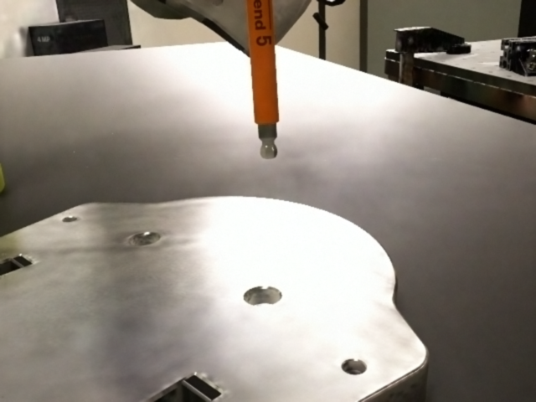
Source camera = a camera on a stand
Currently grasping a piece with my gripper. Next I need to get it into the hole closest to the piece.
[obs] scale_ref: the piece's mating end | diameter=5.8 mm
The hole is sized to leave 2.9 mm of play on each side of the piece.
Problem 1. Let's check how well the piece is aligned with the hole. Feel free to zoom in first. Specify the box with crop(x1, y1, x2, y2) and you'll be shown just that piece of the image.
crop(70, 10, 380, 320)
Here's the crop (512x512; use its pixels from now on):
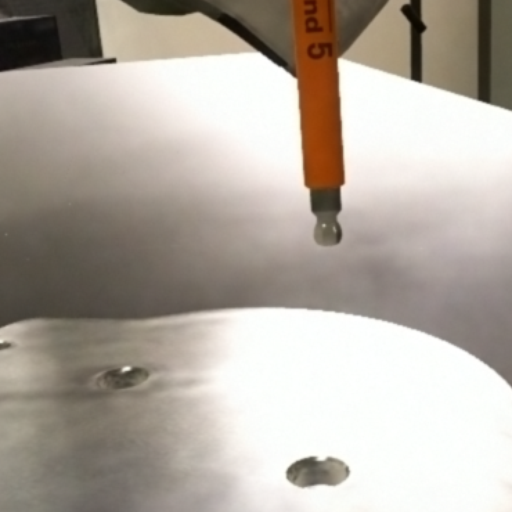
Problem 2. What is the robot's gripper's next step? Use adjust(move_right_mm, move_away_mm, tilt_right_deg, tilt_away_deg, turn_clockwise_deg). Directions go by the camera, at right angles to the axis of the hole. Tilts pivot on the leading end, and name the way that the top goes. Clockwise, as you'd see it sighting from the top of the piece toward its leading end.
adjust(-4.3, -5.8, 1, -5, 0)
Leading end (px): (328, 244)
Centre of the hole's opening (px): (317, 472)
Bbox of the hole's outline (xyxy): [289, 457, 346, 487]
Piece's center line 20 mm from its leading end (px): (322, 138)
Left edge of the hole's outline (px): (288, 473)
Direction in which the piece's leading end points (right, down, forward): [0.06, 0.96, 0.28]
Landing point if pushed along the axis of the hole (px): (338, 456)
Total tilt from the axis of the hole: 5 deg
